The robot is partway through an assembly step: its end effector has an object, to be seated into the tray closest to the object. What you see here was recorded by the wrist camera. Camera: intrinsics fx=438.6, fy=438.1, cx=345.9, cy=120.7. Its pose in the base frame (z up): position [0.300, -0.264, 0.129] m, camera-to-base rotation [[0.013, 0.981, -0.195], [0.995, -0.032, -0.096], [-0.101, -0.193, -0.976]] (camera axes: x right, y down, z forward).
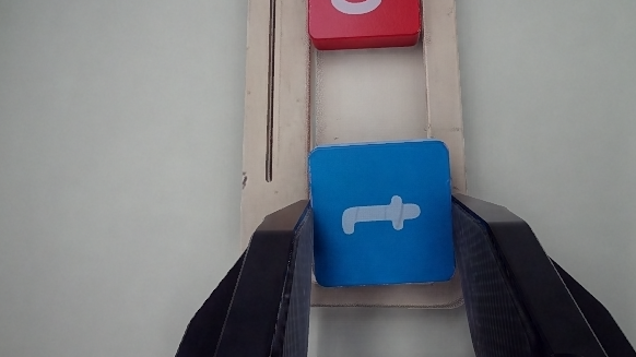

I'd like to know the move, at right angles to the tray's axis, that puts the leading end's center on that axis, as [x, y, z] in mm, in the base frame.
[-14.3, -2.9, 0.0]

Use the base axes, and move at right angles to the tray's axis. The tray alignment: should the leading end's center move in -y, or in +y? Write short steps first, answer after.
Move right ≈ -3.1 mm, along [0.01, 1.00, 0.00]
Move down in the image ≈ -14.2 mm, along [1.00, -0.01, 0.00]
y: -3.1 × 1.0 + -14.2 × -0.01 = -3.0 mm
=> -y

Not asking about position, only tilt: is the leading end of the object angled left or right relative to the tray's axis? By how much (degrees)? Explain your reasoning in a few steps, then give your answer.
Leading end at (379, 206)
10 mm back along its center line: (381, 215)
If it were straight, that would be at (378, 205)
The difference has a component of 2.9 px right
At about 4.46 px/mm, that's 2.9 / 4.46 = 0.7 mm
Its back end leans asin(0.7 / 10) = 4° that way, so its leading end points left
=> 4 deg left

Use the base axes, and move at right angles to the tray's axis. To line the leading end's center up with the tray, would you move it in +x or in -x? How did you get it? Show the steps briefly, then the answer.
Move right ≈ -3.1 mm, along [0.01, 1.00, 0.00]
Move down in the image ≈ -14.2 mm, along [1.00, -0.01, 0.00]
x: -3.1 × 0.01 + -14.2 × 1.0 = -14.2 mm
=> -x

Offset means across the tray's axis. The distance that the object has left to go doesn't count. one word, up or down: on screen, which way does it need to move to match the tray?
up

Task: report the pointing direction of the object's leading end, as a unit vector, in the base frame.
[-0.21, -0.06, -0.98]

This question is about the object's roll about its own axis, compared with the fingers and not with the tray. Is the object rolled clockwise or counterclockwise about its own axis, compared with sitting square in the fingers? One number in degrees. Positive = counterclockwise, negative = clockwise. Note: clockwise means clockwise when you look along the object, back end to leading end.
2

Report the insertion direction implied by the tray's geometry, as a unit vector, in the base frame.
[0.00, 0.00, -1.00]

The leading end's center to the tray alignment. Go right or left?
Left

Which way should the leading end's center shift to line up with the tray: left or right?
Left

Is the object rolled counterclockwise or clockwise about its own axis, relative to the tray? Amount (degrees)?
2 deg counterclockwise

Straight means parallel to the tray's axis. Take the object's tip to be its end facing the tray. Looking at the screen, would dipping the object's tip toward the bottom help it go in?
Yes

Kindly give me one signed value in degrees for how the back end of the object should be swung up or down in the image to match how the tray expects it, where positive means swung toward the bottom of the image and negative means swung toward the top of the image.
-12°
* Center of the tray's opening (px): (369, 154)
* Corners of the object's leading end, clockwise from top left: (311, 144), (441, 137), (448, 267), (319, 273)
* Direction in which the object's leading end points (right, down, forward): [0.03, -0.02, 1.00]
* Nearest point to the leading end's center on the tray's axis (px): (366, 148)
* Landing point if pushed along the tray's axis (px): (380, 206)
